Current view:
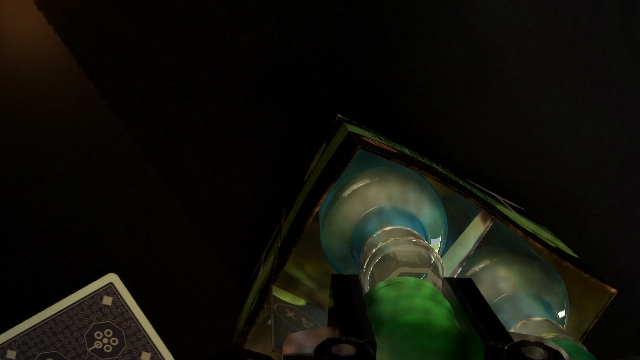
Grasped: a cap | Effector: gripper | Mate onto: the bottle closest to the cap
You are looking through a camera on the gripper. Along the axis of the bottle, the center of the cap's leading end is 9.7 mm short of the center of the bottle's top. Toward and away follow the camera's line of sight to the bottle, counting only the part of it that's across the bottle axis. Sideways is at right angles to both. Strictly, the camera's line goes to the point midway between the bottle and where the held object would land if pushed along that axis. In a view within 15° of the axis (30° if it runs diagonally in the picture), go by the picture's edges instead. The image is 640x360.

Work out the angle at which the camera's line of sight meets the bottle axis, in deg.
25°
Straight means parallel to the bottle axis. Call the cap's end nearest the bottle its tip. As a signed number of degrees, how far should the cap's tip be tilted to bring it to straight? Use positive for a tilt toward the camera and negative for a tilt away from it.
-5°
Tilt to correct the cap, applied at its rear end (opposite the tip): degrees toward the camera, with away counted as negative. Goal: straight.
5°
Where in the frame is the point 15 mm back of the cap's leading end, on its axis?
[412, 351]
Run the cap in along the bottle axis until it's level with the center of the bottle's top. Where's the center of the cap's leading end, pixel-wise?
[396, 304]
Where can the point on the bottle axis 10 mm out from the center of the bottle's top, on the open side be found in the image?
[417, 316]
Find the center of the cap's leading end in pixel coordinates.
[401, 319]
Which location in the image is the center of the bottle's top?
[411, 301]
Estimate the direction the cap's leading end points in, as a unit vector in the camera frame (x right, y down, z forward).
[-0.04, -0.29, 0.96]
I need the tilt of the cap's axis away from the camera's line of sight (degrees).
31°
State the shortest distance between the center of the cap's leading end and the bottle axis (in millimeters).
4.2 mm
